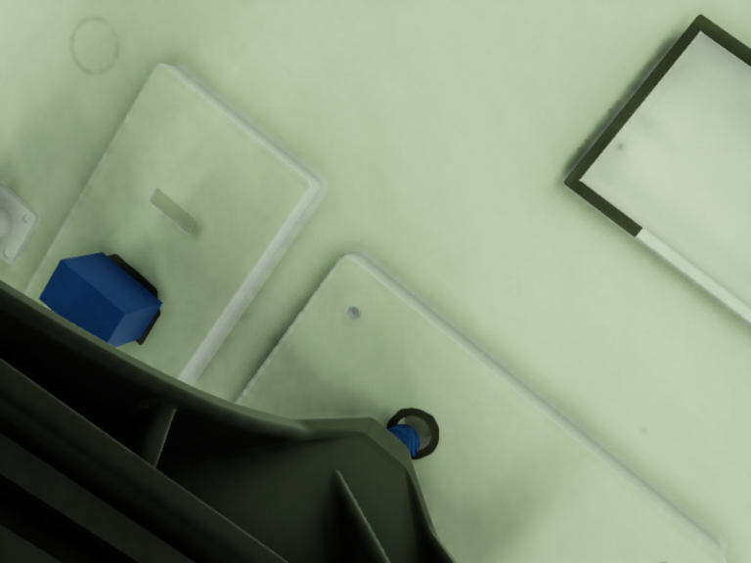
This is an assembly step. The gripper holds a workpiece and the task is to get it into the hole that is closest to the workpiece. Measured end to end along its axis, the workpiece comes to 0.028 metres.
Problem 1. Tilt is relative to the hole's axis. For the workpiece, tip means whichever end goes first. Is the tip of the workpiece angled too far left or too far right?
Too far right
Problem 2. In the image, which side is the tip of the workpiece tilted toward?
Right
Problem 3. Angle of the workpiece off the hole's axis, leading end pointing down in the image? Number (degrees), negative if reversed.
8
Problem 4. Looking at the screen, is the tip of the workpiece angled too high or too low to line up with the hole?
Too low
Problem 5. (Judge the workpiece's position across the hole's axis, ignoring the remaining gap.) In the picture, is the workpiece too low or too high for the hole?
It's too low in the picture.
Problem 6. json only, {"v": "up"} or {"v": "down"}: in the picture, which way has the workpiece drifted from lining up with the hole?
{"v": "down"}
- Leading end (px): [403, 441]
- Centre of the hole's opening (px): [412, 433]
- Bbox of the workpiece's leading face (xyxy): [387, 423, 420, 458]
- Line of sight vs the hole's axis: 24°
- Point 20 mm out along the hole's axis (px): [391, 465]
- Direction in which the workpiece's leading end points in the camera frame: [0.38, 0.00, 0.92]
